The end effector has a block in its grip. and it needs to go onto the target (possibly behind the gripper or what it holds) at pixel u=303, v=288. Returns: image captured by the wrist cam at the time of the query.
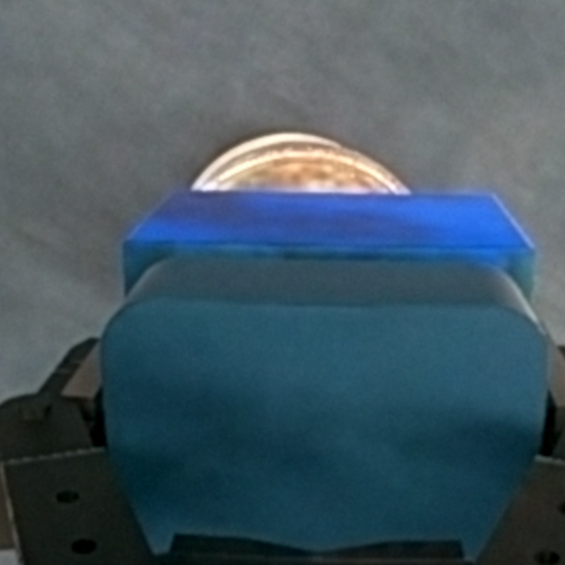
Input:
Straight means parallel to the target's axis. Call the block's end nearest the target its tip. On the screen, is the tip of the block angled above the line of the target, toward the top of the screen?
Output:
Yes
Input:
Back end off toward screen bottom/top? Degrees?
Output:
Toward screen bottom, 4°
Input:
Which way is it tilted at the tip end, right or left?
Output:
right
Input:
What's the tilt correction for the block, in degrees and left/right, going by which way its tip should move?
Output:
8° left
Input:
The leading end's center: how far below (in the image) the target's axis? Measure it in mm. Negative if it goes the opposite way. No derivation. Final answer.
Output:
-8.5
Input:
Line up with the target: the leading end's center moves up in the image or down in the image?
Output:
down
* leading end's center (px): (330, 345)
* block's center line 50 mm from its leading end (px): (323, 476)
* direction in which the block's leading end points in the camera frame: [0.04, -0.16, 0.99]
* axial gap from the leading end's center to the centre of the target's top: 76.6 mm
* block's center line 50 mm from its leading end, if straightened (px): (372, 455)
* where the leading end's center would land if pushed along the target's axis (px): (298, 259)
